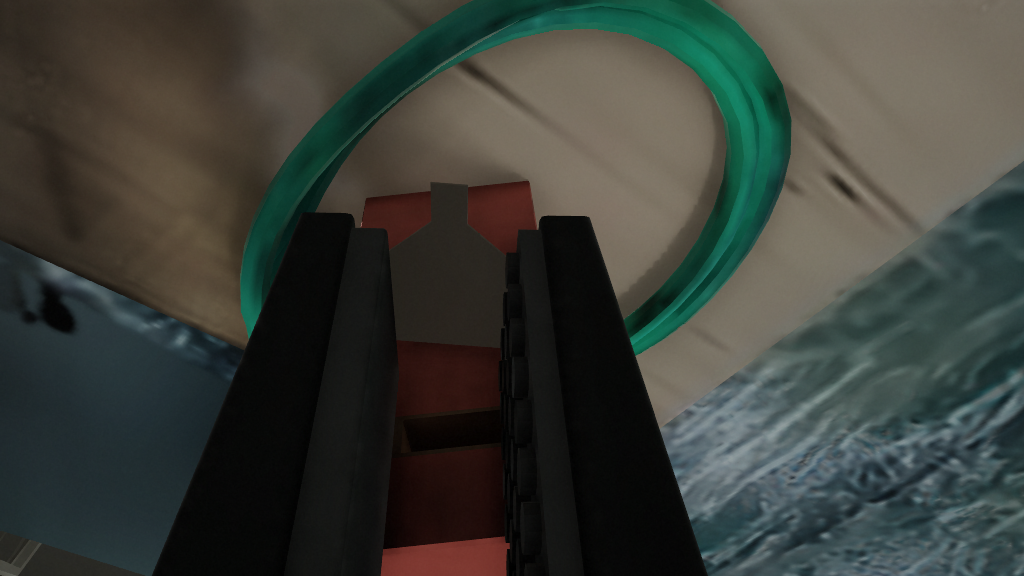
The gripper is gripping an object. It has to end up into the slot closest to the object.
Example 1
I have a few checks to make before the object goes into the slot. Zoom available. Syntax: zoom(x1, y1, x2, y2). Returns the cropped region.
zoom(250, 80, 650, 480)
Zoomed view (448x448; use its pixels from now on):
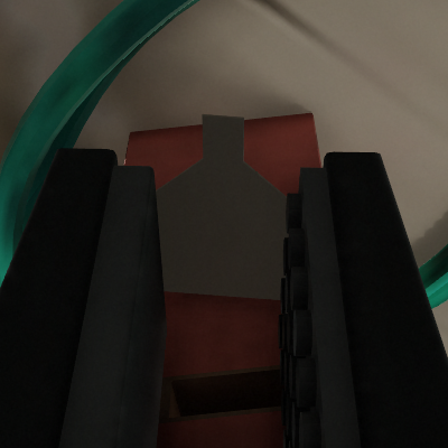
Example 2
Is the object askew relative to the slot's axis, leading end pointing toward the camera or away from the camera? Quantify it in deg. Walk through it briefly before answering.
If it were straight, the object would be seen about 46° from end-on
It's seen about 44° from end-on
Its tail end leans 46 - 44 = 2° toward the camera, so its leading end points away from the camera
So: away, 2°
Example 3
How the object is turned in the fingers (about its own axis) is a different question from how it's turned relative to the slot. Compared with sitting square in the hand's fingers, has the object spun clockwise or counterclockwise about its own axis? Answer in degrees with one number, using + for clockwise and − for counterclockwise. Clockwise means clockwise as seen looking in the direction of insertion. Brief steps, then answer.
Across its leading end, its midline runs from [153, 303] to [289, 313]
Square in the fingers, that would run from [152, 308] to [289, 308]
So it's rolled about 6° clockwise
So: 6
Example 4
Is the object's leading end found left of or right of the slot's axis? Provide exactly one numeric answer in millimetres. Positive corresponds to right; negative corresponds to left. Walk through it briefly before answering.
Leading end at [221, 308], slot at [235, 391]
Gap along the axis ≈ 11.6 mm
Pushed straight in, it lands at [238, 391]
Its miss has a component of 2.7 px right
Scale that way ≈ 10.15 px/mm
Offset = 2.7 / 10.15 = 0.3 mm
So: 0.3
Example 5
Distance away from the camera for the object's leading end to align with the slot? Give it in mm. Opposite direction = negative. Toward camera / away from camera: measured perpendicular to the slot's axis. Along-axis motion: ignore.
0.0
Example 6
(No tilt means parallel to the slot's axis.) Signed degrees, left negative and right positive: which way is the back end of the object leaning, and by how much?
+8°
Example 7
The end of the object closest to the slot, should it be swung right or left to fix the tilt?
It should be swung right.
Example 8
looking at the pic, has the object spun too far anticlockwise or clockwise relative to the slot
clockwise
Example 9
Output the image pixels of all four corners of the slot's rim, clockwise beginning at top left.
[171, 380], [298, 367], [302, 403], [168, 417]
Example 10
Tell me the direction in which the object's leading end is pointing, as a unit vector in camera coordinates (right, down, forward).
[-0.05, 0.76, 0.64]
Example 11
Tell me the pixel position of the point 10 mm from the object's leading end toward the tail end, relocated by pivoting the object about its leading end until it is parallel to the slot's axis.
[204, 222]
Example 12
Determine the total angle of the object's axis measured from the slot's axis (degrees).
8°
